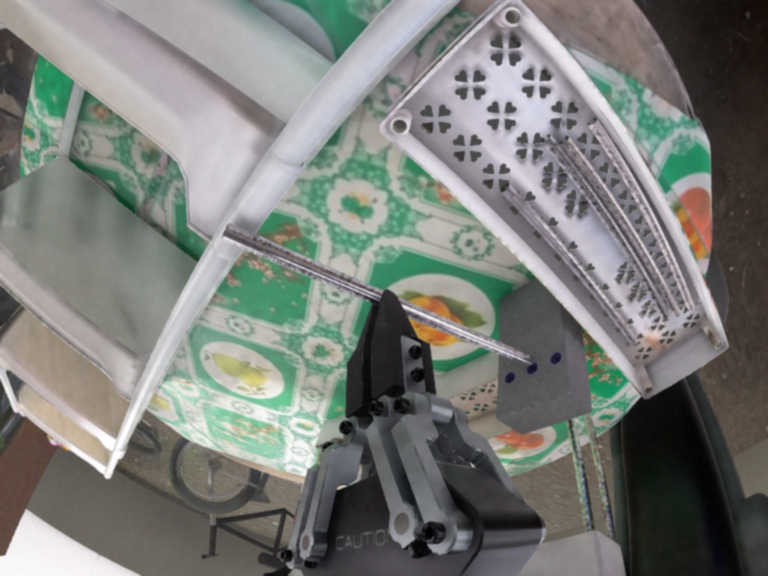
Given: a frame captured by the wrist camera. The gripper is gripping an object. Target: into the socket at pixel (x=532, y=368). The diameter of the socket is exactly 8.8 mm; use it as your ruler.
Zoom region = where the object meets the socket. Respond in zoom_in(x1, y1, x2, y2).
zoom_in(500, 310, 600, 410)
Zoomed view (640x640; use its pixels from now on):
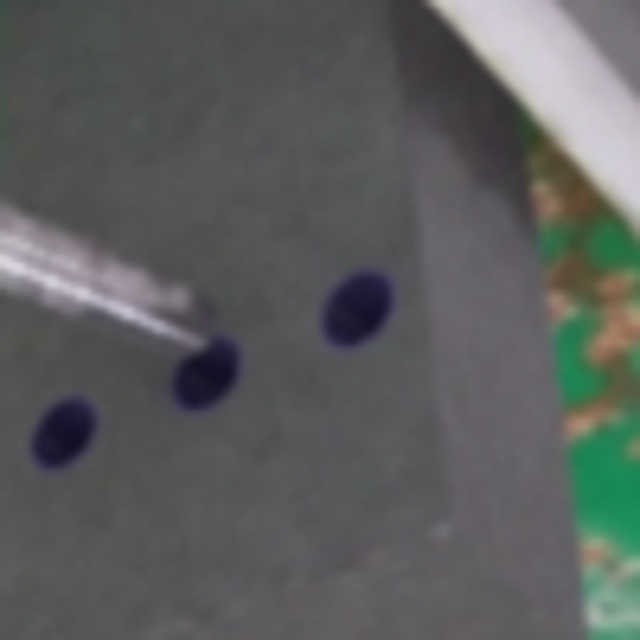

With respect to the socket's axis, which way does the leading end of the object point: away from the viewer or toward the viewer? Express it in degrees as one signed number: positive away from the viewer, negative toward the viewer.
12

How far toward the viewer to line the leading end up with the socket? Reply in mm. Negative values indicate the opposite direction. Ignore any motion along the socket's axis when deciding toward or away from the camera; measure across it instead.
-10

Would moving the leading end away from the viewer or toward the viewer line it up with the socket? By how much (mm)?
Away, 10 mm

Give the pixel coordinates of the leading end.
(187, 323)

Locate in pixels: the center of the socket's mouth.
(206, 374)

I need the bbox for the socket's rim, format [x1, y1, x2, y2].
[174, 338, 239, 410]

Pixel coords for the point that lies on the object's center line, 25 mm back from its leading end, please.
(50, 266)

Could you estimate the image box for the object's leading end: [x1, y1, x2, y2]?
[157, 288, 216, 357]

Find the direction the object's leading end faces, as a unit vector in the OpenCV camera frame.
[0.79, 0.35, 0.49]

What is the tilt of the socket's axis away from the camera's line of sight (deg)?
45°

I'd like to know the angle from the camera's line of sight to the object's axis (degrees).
36°

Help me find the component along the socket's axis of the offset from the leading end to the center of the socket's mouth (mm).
16 mm

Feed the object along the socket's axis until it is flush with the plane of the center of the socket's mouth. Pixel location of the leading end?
(269, 391)

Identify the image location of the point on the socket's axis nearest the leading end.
(123, 306)

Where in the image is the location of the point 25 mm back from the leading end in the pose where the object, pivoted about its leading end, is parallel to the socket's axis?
(48, 207)
